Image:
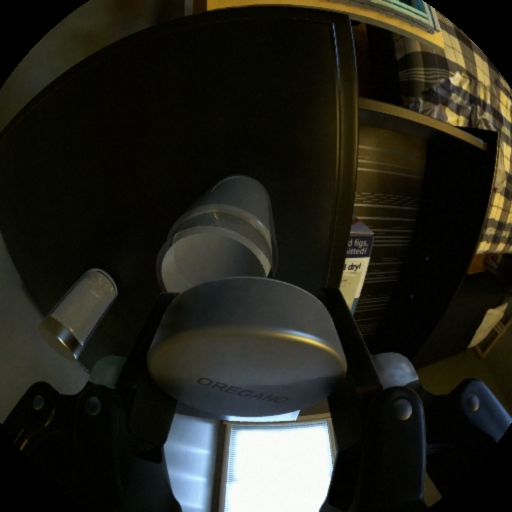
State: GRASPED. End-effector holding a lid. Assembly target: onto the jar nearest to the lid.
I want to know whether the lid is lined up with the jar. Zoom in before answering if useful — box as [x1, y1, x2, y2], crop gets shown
[110, 120, 390, 400]
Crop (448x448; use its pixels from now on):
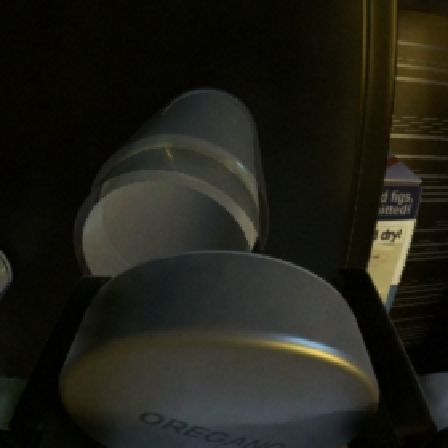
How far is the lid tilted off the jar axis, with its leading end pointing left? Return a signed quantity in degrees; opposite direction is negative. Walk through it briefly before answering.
Leading end at [219, 359]
10 mm back along its center line: [218, 412]
If it were straight, that would be at [216, 412]
The difference has a component of 1.6 px right
At about 6.93 px/mm, that's 1.6 / 6.93 = 0.2 mm
Its rear end leans asin(0.2 / 10) = 1° that way, so its leading end points left
=> 1
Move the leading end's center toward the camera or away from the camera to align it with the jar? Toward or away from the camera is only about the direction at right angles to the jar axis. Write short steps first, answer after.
Leading end at [219, 359], jar at [174, 229]
Gap along the axis ≈ 31.8 mm
Pushed straight on, it lands at [227, 247]
Its miss has a component of 7.4 px away from the camera
Scale that way ≈ 3.55 px/mm
Offset = 7.4 / 3.55 = 2.1 mm
=> toward
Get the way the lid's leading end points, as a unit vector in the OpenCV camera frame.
[0.00, -0.50, 0.86]
